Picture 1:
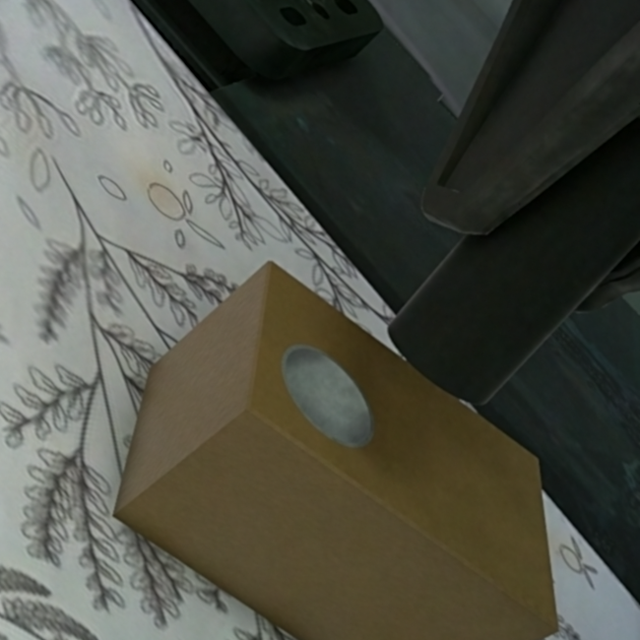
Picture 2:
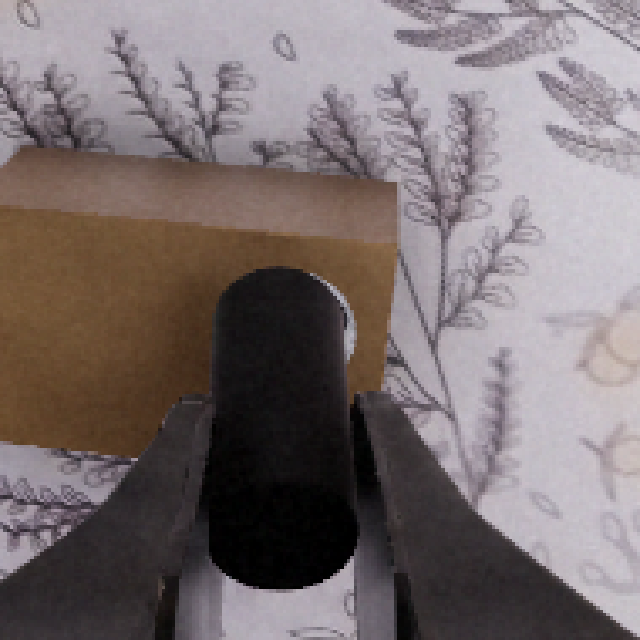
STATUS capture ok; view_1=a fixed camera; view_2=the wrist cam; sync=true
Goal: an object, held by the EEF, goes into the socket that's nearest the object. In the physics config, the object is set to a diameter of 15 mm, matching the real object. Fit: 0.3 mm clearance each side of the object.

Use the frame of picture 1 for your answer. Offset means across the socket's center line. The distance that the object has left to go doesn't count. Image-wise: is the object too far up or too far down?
Too far down
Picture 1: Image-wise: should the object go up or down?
Up
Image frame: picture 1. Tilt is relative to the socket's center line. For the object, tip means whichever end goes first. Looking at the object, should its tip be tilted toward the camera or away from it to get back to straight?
away
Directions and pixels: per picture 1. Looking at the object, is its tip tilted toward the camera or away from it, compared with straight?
toward
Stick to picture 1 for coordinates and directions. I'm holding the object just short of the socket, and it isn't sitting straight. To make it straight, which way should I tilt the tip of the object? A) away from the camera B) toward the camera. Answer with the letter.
A
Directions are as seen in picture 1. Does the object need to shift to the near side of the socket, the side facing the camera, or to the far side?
far
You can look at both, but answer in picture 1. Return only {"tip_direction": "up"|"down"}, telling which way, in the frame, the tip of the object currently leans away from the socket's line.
{"tip_direction": "down"}
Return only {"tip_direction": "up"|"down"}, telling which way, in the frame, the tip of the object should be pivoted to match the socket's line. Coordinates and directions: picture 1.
{"tip_direction": "up"}
